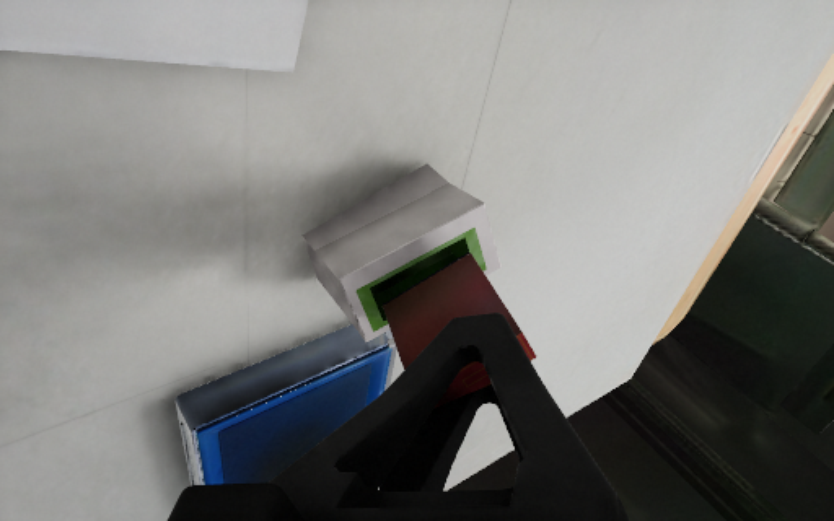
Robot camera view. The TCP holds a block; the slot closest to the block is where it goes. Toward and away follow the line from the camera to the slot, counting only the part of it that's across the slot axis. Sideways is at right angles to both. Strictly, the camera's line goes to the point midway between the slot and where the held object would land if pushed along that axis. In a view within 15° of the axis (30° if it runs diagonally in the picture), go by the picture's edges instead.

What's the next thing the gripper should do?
Tilt the block's rear end 12° up in the image and 4° farther from the camera, pivoting on its leading end. Twist it 12° clockwise, as seen from its rear end. Then slide it straight in.
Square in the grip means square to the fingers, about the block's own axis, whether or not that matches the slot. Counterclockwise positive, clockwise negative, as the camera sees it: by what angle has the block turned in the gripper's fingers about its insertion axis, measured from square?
11°
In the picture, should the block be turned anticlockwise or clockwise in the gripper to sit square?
clockwise
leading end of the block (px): x=432, y=288
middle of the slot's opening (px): x=424, y=279
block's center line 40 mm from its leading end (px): x=472, y=369
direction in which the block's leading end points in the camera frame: [-0.24, -0.49, 0.84]
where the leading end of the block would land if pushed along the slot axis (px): x=422, y=279
